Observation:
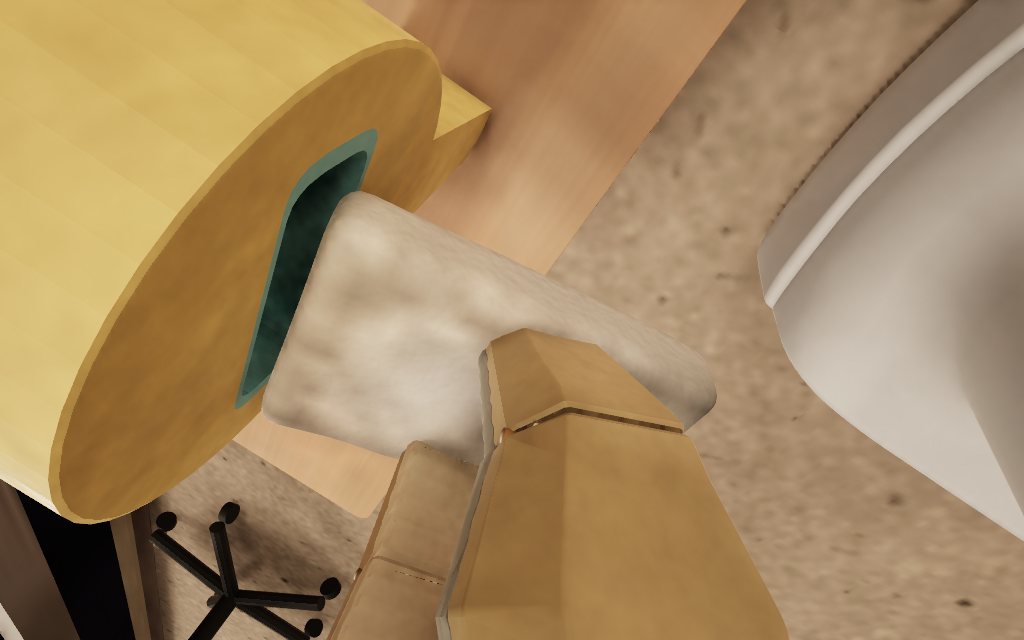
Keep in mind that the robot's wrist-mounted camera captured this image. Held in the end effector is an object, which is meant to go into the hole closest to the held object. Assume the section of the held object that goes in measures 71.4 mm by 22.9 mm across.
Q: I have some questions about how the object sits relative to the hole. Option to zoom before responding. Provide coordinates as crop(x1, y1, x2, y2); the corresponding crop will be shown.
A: crop(130, 0, 670, 540)
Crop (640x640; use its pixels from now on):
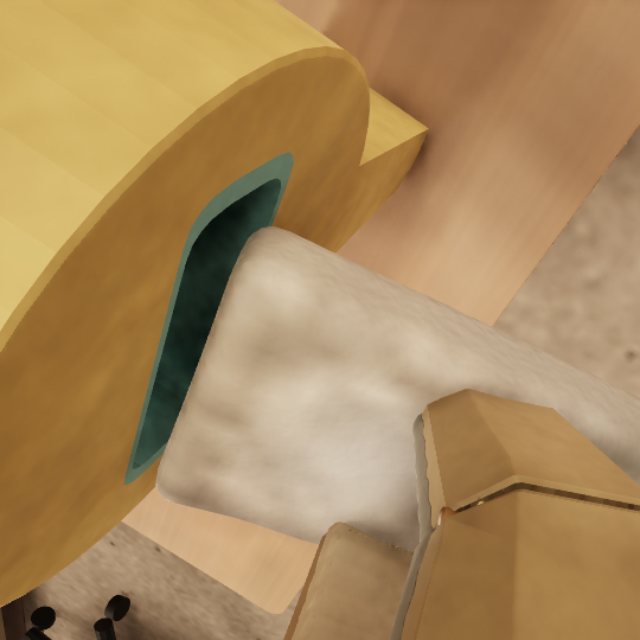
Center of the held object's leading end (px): (195, 368)
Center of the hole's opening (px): (199, 340)
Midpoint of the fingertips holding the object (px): (435, 434)
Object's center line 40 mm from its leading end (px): (372, 432)
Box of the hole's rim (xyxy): [126, 167, 290, 481]
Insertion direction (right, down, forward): [-0.83, -0.56, -0.06]
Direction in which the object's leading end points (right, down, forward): [-0.88, -0.36, -0.32]
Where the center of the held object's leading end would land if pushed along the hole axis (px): (184, 361)
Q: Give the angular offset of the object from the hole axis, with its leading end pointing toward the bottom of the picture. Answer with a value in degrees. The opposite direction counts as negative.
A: 14
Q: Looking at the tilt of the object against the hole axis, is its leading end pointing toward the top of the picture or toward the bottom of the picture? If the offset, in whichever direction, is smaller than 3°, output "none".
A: Down
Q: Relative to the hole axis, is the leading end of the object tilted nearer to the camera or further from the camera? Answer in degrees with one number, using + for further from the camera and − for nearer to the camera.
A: -13
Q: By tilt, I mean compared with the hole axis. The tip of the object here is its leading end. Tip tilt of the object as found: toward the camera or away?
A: As found, the tip is tilted 13° toward the camera.
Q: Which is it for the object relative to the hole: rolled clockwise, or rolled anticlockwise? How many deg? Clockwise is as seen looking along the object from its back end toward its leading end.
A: Clockwise, 4°
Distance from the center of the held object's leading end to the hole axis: 5 mm
